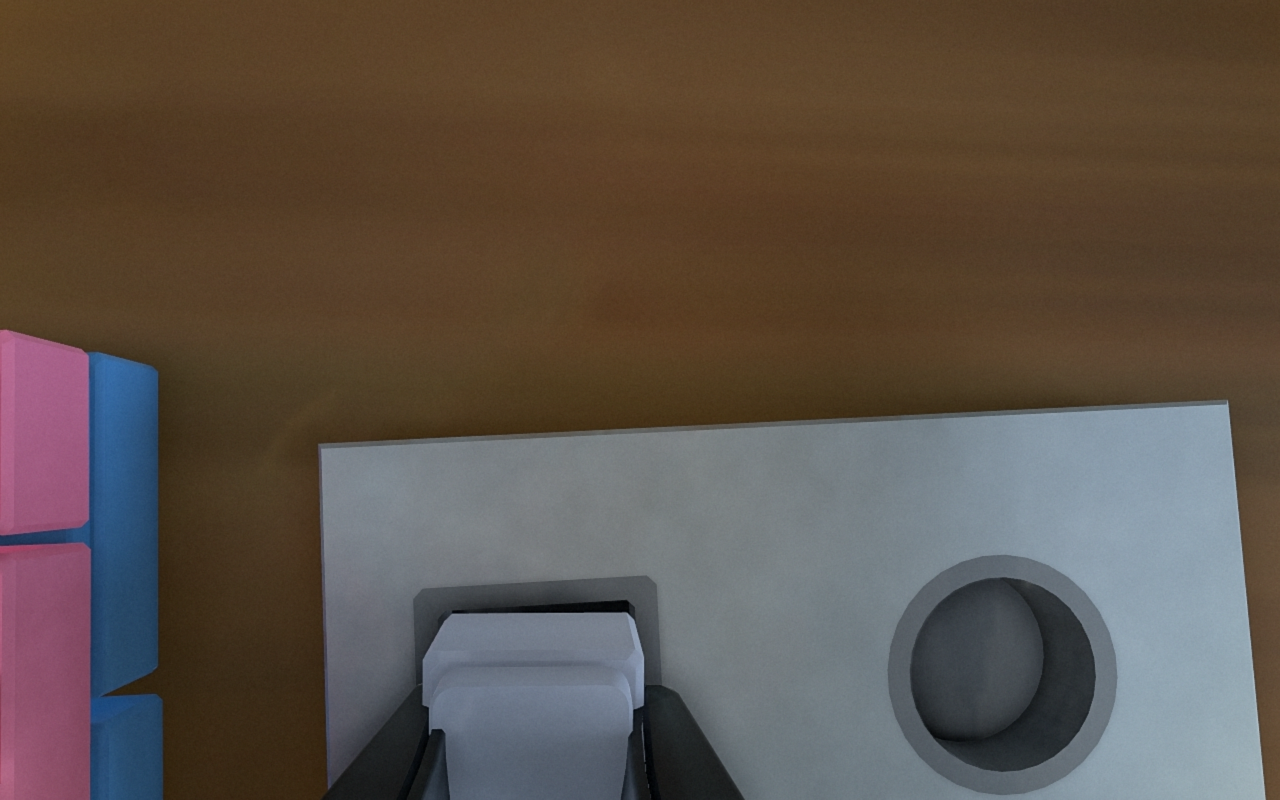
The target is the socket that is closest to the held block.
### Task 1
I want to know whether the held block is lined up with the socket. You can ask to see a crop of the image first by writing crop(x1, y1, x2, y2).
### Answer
crop(390, 470, 720, 800)
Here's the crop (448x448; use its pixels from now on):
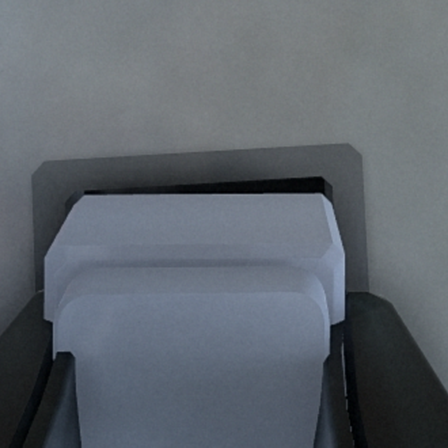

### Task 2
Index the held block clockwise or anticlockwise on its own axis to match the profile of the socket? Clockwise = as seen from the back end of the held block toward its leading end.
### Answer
anticlockwise

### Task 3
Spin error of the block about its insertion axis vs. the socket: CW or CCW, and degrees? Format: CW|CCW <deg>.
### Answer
CW 3

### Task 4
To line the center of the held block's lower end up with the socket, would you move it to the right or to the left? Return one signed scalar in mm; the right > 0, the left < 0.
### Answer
0.1

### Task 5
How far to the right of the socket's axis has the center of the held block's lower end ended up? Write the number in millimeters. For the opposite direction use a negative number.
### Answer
-0.1

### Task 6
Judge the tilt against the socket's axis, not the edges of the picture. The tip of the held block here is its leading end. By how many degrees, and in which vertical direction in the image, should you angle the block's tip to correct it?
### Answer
5° down

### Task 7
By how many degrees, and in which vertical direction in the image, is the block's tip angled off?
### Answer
5° up

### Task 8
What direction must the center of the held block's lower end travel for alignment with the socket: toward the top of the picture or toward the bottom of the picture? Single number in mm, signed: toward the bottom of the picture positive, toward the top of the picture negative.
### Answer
0.3
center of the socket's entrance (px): (204, 319)
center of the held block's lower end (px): (202, 321)
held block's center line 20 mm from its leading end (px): (191, 421)
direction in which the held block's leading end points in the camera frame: [-0.07, -0.01, 1.00]

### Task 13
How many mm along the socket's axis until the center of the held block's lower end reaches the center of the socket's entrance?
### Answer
Unclear when looking along the axis: about 0 to 12 mm. A look from the side would settle it.
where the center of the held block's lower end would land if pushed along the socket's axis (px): (203, 315)
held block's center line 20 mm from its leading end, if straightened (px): (192, 394)
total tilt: 5°
